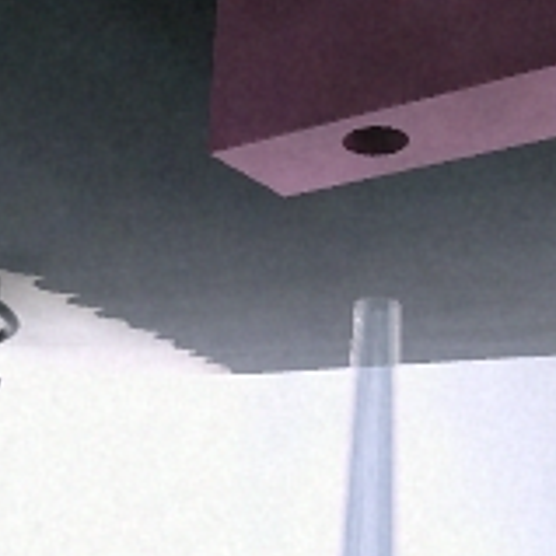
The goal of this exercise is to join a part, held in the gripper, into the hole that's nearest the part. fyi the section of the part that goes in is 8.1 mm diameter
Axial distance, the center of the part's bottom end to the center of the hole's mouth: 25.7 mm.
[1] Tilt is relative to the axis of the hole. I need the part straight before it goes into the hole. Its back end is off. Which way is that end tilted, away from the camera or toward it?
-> Toward the camera.

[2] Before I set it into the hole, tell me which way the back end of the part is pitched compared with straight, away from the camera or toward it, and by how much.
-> Toward the camera by 10°

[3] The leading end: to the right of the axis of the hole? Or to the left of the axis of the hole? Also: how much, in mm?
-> 0.6 mm left

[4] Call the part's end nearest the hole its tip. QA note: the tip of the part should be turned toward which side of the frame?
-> Left

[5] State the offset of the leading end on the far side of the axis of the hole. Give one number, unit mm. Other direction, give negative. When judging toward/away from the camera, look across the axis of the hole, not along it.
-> -1.6

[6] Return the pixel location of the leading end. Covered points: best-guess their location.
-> (377, 303)

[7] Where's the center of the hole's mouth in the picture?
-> (375, 141)

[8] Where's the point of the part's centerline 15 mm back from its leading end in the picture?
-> (373, 414)

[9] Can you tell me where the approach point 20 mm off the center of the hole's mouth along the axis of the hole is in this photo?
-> (380, 266)

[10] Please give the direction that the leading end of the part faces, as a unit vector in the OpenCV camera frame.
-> [0.00, -0.85, 0.53]

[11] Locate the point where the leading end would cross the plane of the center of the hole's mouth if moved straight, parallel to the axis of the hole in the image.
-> (371, 137)

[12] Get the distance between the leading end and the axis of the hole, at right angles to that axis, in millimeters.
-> 1.7
